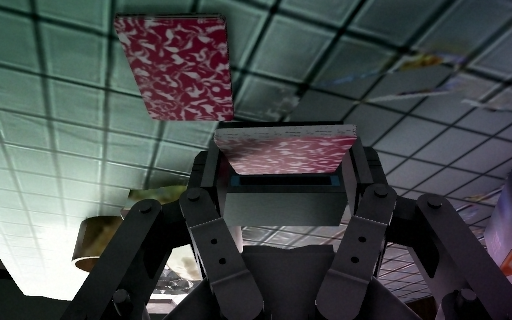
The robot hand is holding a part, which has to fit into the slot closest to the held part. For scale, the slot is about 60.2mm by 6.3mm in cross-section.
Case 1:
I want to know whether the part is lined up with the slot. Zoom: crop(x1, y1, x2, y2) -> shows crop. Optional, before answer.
crop(130, 20, 400, 290)
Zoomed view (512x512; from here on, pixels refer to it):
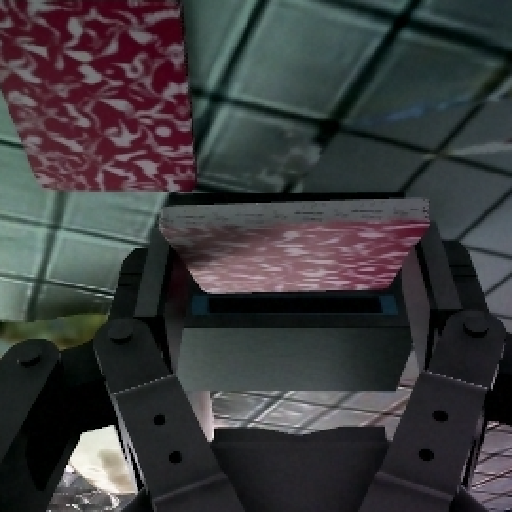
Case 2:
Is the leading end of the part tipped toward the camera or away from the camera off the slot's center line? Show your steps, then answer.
If it were straight, the part would be seen about 29° from end-on
It's seen about 10° from end-on
Its tail end leans 29 - 10 = 19° toward the camera, so its leading end points away from the camera
=> away
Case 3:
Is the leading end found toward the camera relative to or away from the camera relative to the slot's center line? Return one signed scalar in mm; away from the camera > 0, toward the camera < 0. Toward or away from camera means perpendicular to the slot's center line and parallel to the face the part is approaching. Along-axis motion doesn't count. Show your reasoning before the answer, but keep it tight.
Leading end at (294, 284), slot at (293, 304)
Gap along the axis ≈ 18.5 mm
Pushed straight in, it lands at (293, 310)
Its miss has a component of 5.6 px toward the camera
Scale that way ≈ 2.61 px/mm
Offset = 5.6 / 2.61 = 2.1 mm
=> -2.1
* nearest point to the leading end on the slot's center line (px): (294, 278)
